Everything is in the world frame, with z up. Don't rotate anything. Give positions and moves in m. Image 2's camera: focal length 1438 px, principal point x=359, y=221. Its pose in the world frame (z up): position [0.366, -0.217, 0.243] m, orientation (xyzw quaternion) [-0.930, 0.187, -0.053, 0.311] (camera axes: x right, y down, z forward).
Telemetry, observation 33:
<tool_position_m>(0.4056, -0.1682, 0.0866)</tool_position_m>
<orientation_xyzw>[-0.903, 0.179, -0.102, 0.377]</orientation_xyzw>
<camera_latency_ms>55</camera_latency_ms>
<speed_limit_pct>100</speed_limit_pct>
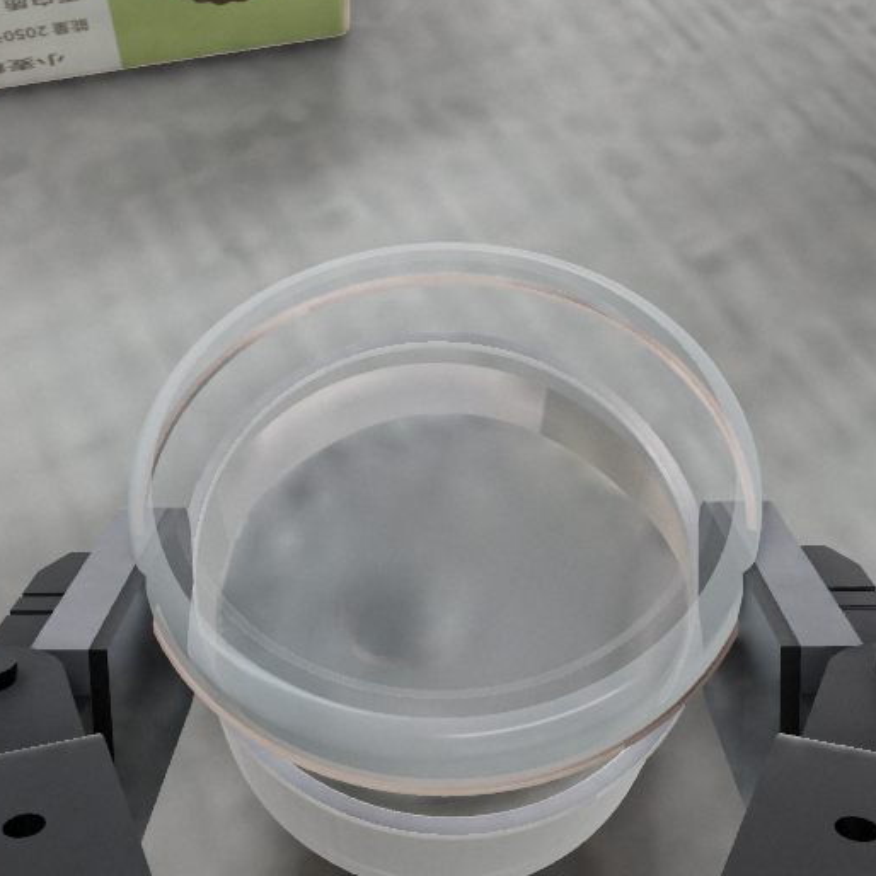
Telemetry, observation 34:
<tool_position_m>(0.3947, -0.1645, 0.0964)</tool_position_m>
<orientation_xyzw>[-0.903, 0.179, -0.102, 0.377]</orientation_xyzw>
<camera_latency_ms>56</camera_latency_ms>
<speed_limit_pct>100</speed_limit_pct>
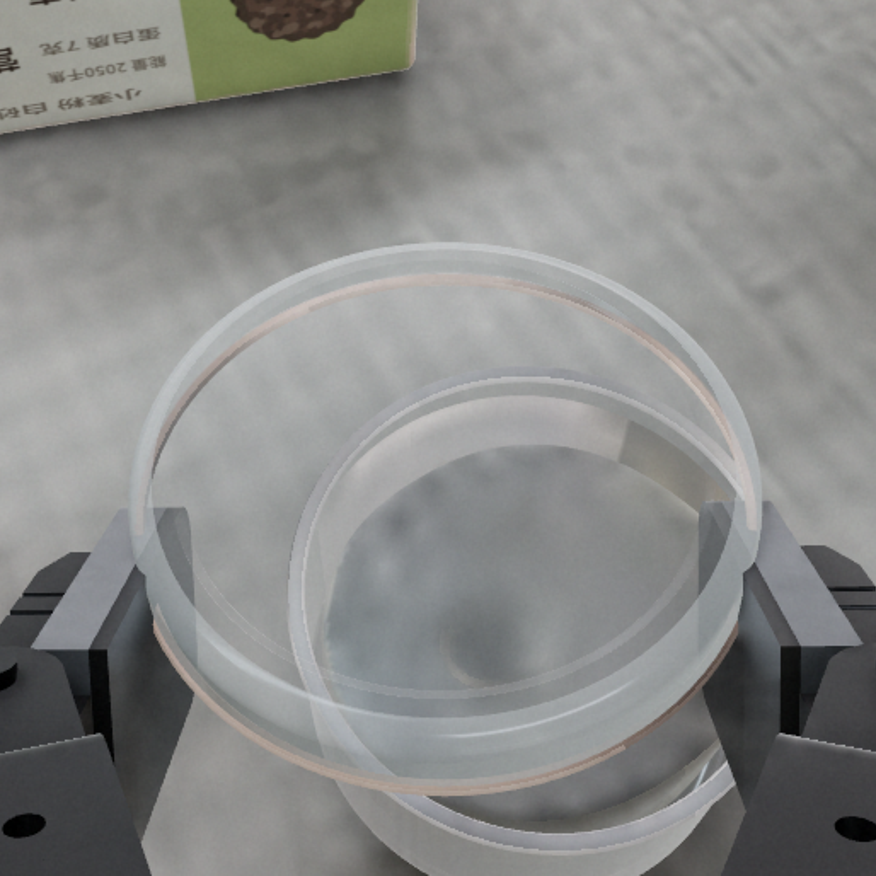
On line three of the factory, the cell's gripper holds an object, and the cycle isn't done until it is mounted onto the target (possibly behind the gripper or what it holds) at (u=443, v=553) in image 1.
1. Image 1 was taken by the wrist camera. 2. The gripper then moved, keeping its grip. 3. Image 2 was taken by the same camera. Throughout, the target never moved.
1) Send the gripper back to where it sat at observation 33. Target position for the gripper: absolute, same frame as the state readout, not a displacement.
(0.4056, -0.1682, 0.0866)
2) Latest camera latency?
56 ms
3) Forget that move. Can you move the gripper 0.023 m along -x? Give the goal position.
(0.3717, -0.1645, 0.0964)
